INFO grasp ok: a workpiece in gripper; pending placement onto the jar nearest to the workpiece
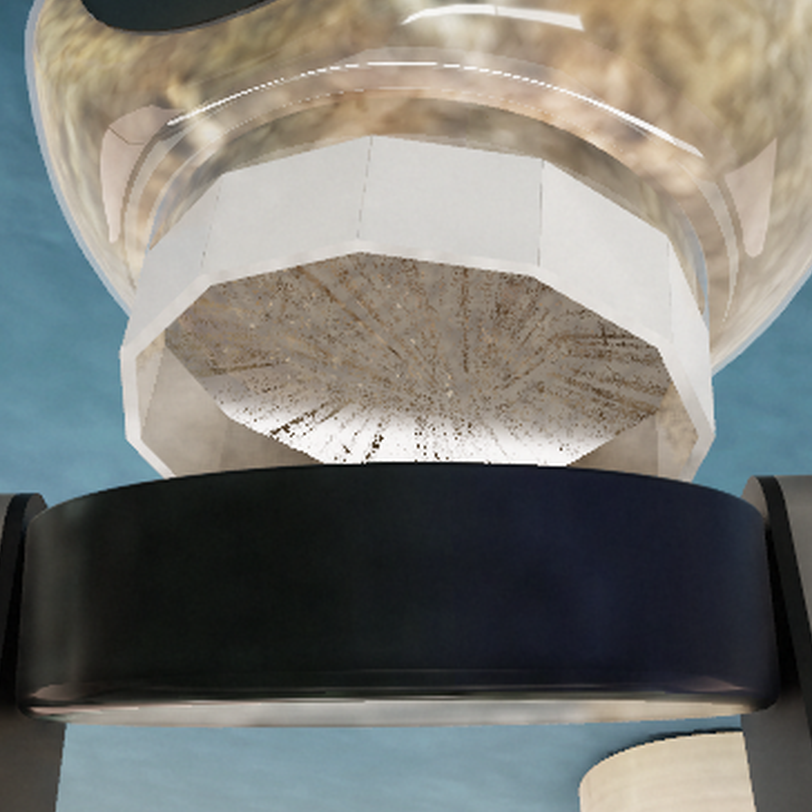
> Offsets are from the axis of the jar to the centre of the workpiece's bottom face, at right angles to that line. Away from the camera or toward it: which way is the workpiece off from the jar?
toward

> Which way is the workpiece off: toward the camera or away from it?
Toward the camera, 2.5 mm.

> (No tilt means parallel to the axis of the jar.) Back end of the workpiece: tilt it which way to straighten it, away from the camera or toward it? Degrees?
Toward the camera, 20.0°

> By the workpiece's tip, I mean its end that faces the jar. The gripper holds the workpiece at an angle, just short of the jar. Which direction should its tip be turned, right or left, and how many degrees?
Right, 7.2 degrees

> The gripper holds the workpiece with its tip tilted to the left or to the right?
The tip is tilted to the left.

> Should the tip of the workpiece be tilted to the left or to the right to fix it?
The tip should be tilted to the right.
